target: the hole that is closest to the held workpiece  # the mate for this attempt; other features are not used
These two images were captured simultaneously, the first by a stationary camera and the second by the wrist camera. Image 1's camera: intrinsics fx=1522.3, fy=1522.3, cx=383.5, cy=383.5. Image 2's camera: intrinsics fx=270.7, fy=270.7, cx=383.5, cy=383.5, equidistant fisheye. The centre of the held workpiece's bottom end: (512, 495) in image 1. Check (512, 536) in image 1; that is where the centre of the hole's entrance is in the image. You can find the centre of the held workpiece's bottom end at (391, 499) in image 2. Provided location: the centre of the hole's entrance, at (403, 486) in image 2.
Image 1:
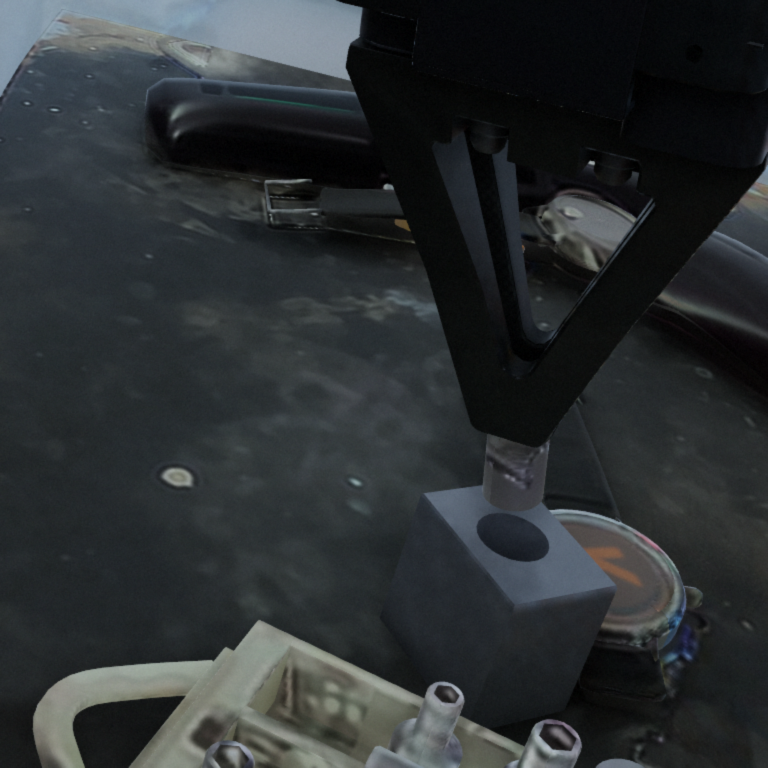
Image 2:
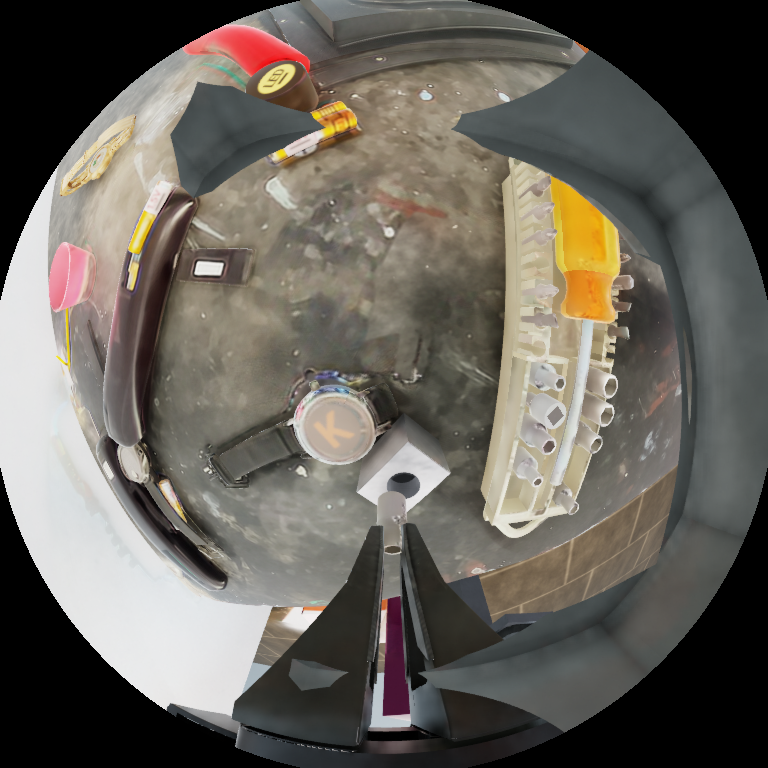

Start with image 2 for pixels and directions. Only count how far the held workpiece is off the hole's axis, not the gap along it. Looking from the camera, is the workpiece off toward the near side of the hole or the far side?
Far side
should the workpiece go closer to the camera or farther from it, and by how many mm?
closer to the camera, 3.0 mm
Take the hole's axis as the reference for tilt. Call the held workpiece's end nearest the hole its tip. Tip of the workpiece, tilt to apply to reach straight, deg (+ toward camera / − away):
-12.3°
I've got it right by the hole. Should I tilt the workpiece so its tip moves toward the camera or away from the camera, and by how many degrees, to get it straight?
Tip away from the camera, 12.3°
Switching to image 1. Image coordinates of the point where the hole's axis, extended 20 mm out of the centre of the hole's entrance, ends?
(544, 455)
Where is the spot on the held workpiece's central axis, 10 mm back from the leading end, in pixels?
(516, 452)
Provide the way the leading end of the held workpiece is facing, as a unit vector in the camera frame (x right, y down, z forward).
[-0.05, 0.88, 0.47]
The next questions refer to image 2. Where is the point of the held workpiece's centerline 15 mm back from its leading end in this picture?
(392, 528)
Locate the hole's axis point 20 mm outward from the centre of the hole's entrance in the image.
(405, 516)
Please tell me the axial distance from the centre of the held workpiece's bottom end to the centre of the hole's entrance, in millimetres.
5.4
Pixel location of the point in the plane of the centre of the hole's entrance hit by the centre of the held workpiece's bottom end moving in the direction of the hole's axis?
(391, 492)
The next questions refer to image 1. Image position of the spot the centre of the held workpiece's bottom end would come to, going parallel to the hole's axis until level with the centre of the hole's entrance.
(504, 517)
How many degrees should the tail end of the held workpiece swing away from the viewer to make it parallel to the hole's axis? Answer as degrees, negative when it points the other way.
-0.1
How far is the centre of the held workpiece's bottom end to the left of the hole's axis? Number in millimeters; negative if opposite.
2.9
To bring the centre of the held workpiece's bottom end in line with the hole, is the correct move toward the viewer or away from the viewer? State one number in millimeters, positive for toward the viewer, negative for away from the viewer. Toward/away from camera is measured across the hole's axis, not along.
5.4
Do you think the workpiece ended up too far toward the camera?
No
